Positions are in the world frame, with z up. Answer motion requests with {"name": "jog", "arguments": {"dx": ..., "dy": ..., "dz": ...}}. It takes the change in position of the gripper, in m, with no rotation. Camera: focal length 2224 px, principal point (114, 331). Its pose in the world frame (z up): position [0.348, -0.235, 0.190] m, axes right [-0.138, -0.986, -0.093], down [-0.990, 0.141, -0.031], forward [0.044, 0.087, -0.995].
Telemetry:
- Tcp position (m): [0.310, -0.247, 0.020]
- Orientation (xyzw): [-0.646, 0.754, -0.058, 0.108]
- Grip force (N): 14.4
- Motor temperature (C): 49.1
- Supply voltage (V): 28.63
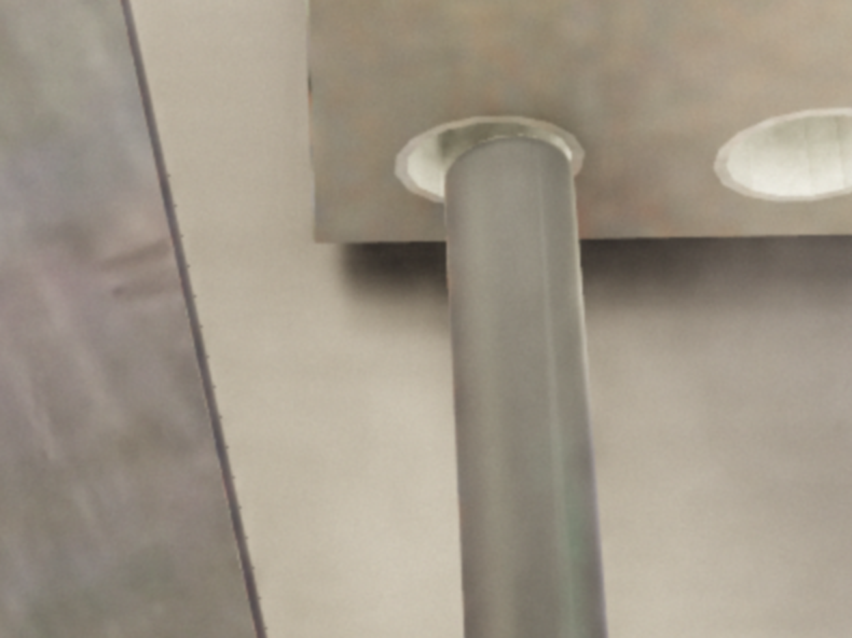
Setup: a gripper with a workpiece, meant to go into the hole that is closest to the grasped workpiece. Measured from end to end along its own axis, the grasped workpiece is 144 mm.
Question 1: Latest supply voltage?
28.63 V
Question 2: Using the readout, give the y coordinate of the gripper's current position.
-0.247 m
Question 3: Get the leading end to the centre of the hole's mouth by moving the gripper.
{"name": "jog", "arguments": {"dx": 0.000, "dy": 0.002, "dz": -0.002}}
